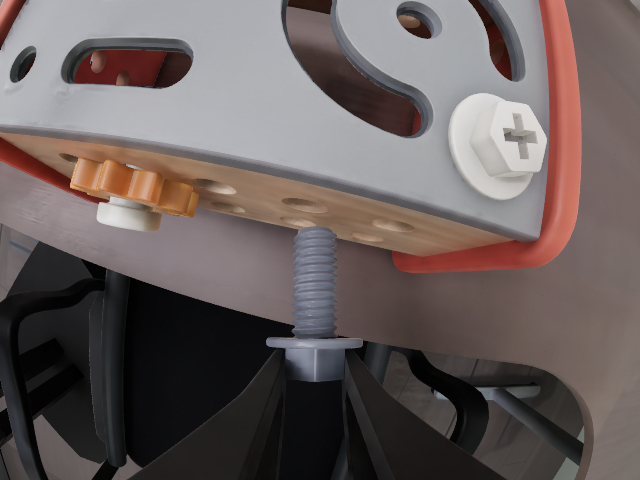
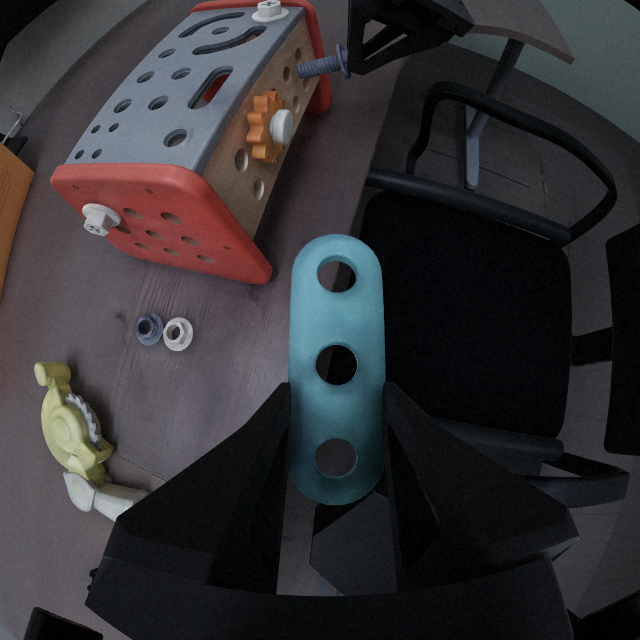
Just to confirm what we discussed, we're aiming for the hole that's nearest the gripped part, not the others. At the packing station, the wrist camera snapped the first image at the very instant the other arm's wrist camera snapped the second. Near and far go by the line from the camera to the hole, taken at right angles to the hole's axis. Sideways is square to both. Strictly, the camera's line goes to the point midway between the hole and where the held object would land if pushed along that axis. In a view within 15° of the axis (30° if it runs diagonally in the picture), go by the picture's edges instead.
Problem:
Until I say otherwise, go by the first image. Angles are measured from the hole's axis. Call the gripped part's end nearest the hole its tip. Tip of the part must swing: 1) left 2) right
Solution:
2
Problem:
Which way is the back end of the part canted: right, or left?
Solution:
It's canted right.
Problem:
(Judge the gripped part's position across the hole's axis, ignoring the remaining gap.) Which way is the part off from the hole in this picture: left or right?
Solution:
right
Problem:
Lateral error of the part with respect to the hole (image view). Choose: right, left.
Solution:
Right
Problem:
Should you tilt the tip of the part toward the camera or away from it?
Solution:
toward
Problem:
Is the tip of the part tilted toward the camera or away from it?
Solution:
away
